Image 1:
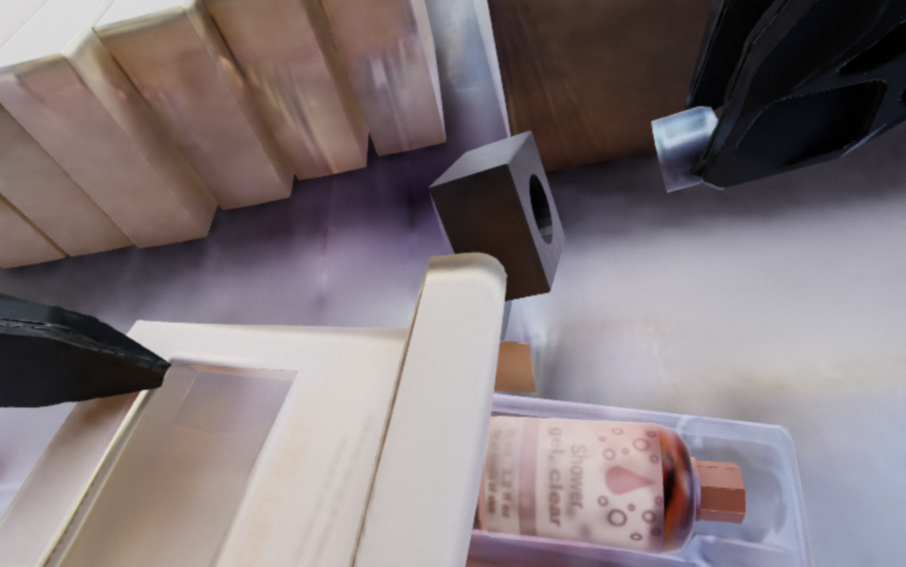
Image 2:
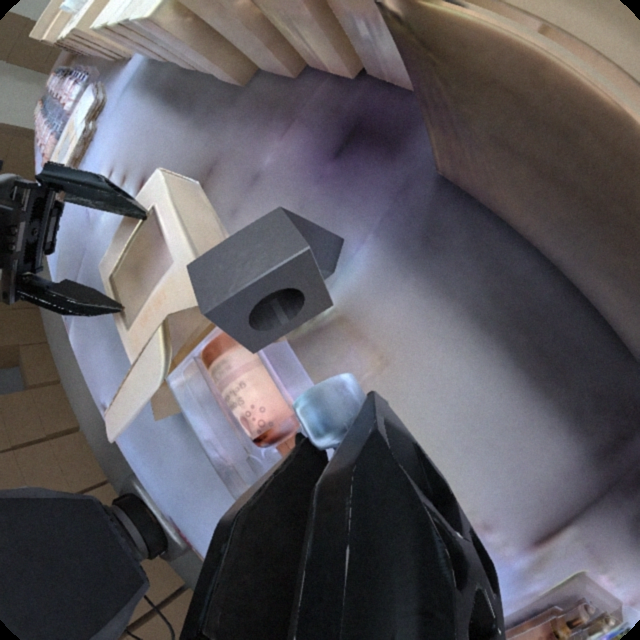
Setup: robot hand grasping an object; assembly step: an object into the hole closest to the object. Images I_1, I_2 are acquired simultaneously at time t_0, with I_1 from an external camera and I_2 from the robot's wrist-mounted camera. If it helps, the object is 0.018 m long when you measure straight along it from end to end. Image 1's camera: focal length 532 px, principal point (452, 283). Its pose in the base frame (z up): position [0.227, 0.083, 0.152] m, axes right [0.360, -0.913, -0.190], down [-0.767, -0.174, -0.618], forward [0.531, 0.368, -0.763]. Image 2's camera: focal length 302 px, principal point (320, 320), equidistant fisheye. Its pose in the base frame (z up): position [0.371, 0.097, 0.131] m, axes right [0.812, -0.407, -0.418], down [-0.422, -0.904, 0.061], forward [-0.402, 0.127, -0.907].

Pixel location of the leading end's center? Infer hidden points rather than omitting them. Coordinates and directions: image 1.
(659, 157)
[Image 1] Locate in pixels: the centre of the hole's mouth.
(541, 209)
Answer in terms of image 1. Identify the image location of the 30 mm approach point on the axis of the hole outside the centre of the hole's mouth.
(661, 177)
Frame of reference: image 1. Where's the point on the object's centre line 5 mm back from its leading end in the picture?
(681, 150)
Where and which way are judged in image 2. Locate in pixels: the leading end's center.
(323, 391)
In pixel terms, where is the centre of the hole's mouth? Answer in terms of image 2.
(277, 310)
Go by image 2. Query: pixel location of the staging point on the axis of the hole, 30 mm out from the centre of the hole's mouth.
(323, 394)
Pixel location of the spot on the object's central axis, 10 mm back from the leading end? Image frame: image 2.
(342, 426)
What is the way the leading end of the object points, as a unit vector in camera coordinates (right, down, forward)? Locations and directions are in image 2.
[-0.46, -0.75, 0.48]
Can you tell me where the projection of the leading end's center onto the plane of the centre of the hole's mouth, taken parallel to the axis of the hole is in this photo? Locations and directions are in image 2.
(273, 302)
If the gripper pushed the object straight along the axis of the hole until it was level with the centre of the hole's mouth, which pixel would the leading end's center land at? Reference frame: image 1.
(536, 192)
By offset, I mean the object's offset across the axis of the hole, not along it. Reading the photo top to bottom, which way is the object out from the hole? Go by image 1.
Toward the top
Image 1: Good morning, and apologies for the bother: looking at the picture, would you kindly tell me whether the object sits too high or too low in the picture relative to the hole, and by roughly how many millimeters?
Too high, by 4.7 mm
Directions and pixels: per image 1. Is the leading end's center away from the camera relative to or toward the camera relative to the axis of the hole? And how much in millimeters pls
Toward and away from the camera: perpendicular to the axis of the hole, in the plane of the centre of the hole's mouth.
Toward, 0.7 mm
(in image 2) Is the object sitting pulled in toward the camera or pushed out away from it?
Pulled in toward the camera, 4.7 mm.
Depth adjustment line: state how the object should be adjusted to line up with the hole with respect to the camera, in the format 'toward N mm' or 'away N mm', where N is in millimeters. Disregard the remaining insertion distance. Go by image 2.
away 4.7 mm
